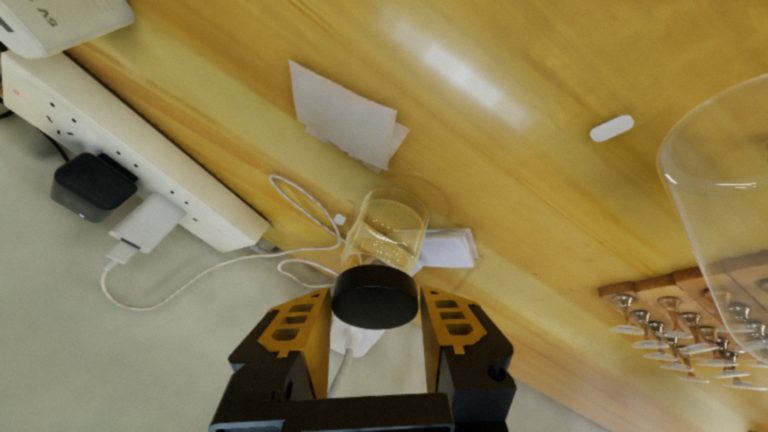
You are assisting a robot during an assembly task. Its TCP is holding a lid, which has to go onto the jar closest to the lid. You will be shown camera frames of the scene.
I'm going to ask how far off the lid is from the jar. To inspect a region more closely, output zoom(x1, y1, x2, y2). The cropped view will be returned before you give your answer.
zoom(330, 190, 470, 330)
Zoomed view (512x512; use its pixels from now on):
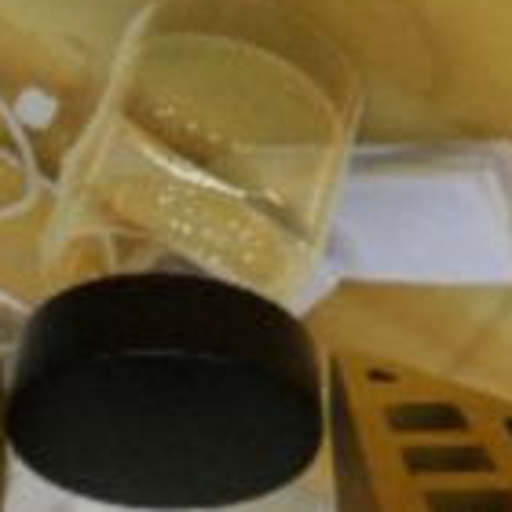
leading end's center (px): (167, 361)
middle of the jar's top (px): (158, 301)
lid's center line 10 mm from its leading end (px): (165, 418)
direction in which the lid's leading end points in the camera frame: [0.02, -0.70, 0.72]
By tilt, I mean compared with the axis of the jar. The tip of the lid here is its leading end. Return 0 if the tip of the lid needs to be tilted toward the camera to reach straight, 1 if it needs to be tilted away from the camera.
0
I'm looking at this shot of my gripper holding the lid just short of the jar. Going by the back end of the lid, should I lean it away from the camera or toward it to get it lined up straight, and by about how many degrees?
Away from the camera, 9°
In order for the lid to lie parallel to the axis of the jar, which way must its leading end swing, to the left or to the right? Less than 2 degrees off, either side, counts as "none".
right
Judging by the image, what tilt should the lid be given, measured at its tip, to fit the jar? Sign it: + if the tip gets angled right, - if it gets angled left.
15°
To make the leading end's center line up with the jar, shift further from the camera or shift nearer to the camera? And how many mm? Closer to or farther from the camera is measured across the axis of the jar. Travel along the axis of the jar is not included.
further, 5 mm
